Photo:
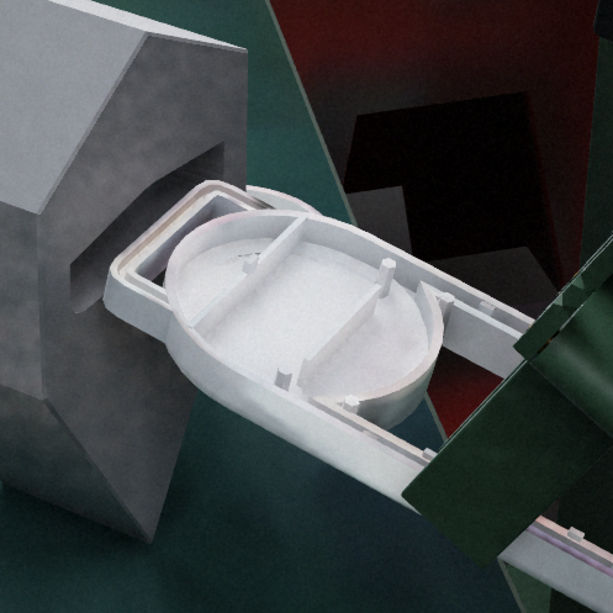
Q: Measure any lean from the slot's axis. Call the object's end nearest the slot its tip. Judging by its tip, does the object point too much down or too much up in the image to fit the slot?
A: up

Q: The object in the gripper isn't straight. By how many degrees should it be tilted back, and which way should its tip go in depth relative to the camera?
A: 9°, tip away from the camera

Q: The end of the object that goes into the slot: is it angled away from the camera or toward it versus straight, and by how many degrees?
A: Toward the camera, 9°

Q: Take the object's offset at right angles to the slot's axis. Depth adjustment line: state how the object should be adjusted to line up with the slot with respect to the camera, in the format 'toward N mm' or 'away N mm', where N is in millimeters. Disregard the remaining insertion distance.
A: away 6 mm

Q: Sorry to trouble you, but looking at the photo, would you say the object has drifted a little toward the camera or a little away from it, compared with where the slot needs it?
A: toward

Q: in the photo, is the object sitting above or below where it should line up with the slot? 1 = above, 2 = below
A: 2

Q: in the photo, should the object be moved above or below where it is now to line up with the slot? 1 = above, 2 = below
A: 1
